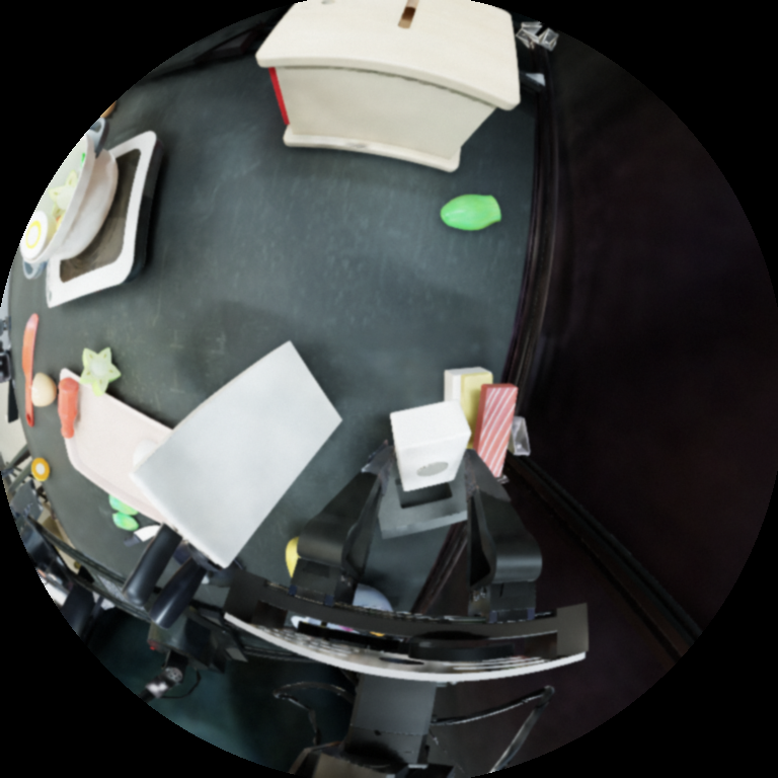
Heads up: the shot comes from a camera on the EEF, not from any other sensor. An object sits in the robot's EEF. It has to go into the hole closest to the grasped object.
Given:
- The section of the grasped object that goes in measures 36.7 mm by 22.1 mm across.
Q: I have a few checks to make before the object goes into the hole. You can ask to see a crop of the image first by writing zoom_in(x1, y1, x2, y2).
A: zoom_in(350, 390, 520, 560)
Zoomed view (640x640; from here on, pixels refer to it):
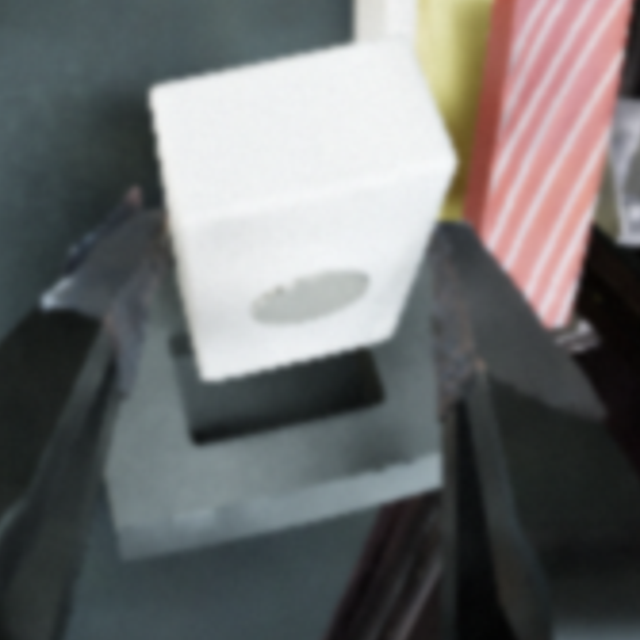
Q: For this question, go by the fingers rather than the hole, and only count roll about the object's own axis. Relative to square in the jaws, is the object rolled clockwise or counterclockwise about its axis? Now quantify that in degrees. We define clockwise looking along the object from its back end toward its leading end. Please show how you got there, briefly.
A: Across its leading end, its midline runs from [190, 331] to [377, 287]
Square in the fingers, that would run from [188, 302] to [381, 315]
So it's rolled about 18° counterclockwise
=> counterclockwise, 18 degrees
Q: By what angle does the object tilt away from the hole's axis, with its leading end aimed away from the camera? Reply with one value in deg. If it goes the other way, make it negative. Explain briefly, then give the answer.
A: If it were straight, the object would be seen about 24° from end-on
It's seen about 20° from end-on
Its back end leans 24 - 20 = 4° closer to the camera, so its leading end points farther from the camera
=> 4
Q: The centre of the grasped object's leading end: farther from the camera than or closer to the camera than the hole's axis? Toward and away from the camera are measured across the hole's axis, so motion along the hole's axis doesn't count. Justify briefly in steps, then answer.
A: Leading end at [284, 310], hole at [276, 370]
Gap along the axis ≈ 6.9 mm
Pushed straight in, it lands at [281, 323]
Its miss has a component of 46.5 px farther from the camera
Scale that way ≈ 4.73 px/mm
Offset = 46.5 / 4.73 = 9.8 mm
=> farther
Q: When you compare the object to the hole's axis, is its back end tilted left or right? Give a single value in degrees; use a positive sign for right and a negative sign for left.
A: -3
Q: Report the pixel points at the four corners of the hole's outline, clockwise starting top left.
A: [166, 335], [353, 296], [387, 402], [192, 447]
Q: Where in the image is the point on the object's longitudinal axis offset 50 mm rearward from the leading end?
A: [296, 193]
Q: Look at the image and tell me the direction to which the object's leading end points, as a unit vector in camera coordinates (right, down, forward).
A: [0.08, 0.61, 0.79]
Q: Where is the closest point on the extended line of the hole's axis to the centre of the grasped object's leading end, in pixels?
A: [280, 358]
